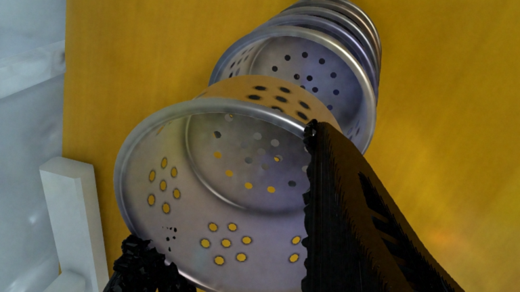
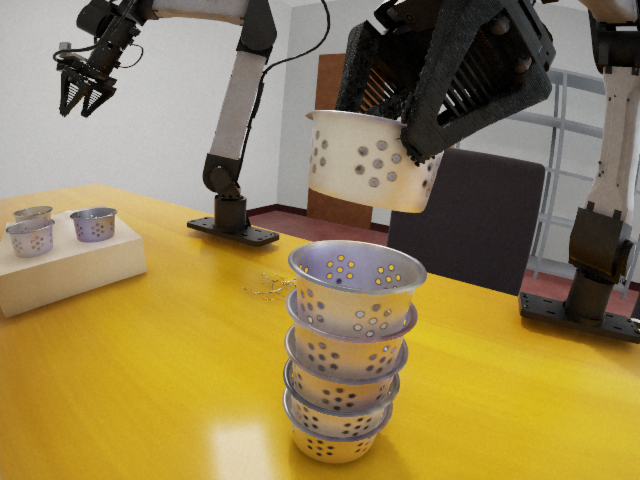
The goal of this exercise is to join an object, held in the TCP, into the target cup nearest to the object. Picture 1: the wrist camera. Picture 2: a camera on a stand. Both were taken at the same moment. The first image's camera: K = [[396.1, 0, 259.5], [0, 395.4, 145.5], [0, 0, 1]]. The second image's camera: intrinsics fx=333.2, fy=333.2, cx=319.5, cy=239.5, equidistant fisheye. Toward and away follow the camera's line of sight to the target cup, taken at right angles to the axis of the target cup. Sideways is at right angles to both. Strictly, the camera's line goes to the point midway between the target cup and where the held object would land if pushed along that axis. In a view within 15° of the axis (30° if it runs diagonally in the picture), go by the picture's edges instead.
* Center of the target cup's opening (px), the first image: [286, 115]
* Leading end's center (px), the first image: [261, 151]
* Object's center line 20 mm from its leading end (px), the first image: [248, 185]
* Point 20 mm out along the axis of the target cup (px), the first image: [274, 134]
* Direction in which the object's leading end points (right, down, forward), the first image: [0.22, -0.53, 0.82]
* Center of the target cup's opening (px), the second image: [358, 261]
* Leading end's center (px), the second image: [365, 198]
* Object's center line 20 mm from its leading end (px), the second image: [373, 159]
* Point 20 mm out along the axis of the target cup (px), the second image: [362, 224]
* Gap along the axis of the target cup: 33.9 mm
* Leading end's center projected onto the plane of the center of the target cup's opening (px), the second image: [358, 262]
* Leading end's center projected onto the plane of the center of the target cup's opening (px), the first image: [283, 115]

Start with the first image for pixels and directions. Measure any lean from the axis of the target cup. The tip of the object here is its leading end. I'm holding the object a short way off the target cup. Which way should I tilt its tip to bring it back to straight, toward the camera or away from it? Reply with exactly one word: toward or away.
away

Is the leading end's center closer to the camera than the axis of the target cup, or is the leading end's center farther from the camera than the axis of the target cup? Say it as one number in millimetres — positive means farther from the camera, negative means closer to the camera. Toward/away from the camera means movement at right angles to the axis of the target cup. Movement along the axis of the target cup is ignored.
+0.6
